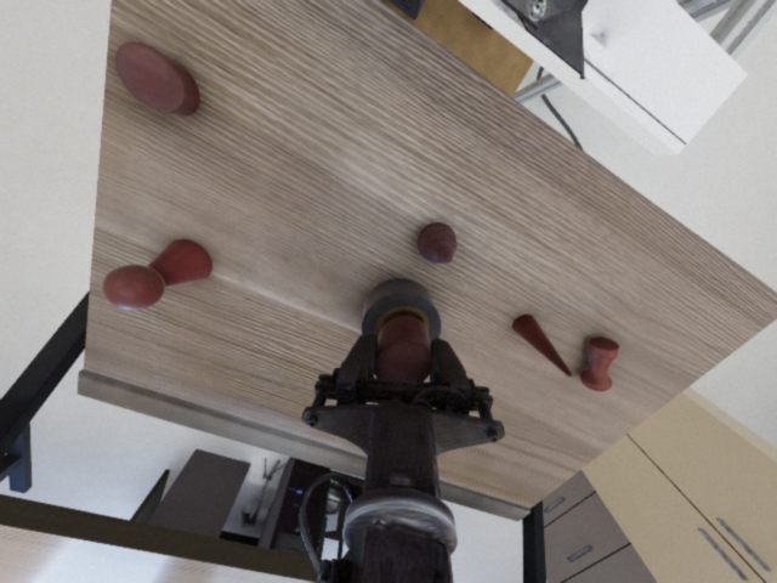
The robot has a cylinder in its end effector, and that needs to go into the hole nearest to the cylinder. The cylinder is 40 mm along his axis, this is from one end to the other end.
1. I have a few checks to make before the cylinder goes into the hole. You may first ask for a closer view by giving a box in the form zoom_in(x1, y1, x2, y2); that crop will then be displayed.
zoom_in(350, 280, 480, 410)
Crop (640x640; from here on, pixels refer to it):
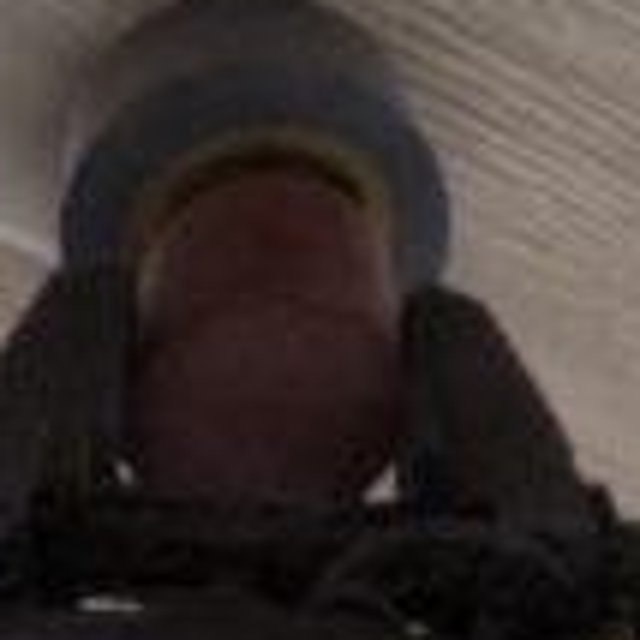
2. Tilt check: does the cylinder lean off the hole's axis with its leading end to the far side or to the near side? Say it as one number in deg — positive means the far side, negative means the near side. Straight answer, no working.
+8
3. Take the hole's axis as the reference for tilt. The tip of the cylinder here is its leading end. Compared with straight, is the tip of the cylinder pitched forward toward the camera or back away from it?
The tip is pitched back away from the camera.
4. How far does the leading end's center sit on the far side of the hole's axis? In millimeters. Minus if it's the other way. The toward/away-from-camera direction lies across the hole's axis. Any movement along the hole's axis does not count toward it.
-4.5
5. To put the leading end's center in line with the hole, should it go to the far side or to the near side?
Far side
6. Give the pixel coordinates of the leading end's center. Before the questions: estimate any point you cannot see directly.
[264, 280]
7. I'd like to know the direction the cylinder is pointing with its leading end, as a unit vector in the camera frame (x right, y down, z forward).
[0.05, -0.31, 0.95]
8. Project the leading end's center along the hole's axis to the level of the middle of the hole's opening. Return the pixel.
[256, 220]
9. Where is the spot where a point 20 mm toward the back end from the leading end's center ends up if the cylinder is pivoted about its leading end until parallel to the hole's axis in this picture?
[274, 357]
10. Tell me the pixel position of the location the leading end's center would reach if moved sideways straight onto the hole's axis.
[263, 303]
